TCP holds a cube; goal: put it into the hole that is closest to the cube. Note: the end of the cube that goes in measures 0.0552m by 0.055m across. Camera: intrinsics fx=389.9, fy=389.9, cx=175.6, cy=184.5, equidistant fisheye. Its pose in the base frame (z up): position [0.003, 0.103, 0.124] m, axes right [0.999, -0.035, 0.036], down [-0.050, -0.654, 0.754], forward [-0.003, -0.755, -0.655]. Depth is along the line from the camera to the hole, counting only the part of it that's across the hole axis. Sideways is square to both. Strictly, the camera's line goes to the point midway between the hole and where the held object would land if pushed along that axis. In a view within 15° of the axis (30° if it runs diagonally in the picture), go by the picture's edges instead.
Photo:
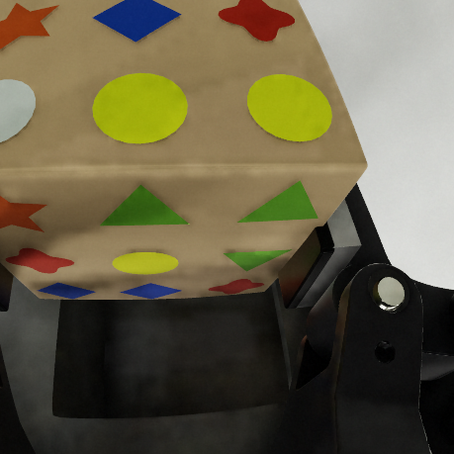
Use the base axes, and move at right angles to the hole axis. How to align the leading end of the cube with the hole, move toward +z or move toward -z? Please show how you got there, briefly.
Move to the right ≈ -11.6 mm, along [0.88, 0.20, -0.42]
Move away from the viewer ≈ -19.9 mm, along [-0.41, -0.09, -0.91]
z: -11.6 × -0.42 + -19.9 × -0.91 = 23.0 mm
So: +z
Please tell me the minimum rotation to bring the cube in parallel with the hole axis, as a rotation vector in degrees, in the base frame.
[-10, -2, 14]
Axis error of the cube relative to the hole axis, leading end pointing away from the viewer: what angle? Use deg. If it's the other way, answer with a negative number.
16
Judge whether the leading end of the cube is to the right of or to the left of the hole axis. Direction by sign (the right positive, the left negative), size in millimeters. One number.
11.6
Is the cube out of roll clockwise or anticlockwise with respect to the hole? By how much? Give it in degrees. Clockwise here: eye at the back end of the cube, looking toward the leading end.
Clockwise, 1 degree
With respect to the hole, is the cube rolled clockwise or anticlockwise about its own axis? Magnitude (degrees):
Clockwise, 1 degree
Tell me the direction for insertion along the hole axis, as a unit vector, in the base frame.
[0.22, -0.98, 0.00]
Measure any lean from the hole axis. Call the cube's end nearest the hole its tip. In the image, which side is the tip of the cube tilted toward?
Left
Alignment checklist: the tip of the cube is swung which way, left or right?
left
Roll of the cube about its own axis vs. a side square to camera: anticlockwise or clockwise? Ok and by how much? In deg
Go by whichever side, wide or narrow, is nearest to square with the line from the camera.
Clockwise, 4 degrees
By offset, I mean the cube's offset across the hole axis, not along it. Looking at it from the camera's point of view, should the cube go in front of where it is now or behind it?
front
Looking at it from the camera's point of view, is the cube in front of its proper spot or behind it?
behind
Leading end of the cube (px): (151, 197)
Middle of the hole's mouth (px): (160, 301)
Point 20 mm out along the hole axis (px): (133, 265)
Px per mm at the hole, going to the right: 3.9
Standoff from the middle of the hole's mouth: 13.8 mm
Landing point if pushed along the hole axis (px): (166, 226)
